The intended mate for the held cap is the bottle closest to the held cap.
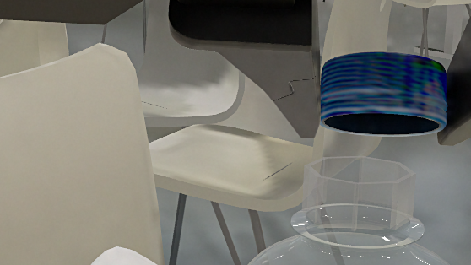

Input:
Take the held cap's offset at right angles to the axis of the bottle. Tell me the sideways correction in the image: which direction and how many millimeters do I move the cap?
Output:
Left, 5 mm

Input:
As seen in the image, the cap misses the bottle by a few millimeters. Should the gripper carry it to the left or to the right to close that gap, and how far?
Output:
To the left, 5 mm

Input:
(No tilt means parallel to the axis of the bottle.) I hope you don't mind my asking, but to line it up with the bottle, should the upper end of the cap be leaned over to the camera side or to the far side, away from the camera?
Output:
Camera side

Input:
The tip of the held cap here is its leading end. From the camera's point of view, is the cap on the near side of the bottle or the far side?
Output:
The far side.
